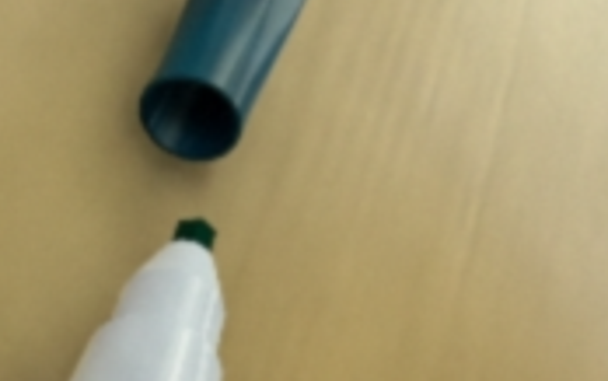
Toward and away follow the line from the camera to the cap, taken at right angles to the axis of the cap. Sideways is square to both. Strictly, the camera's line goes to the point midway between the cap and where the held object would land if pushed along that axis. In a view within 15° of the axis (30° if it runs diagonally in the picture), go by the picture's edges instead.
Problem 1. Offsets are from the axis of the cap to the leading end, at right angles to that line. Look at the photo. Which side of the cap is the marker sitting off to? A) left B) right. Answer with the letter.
B
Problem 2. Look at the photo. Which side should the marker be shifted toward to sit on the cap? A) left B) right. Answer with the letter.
A
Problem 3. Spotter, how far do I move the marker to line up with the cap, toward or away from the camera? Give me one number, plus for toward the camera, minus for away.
-3.6 mm
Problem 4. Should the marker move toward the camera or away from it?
away
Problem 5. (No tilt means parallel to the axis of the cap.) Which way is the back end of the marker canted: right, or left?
It's canted right.
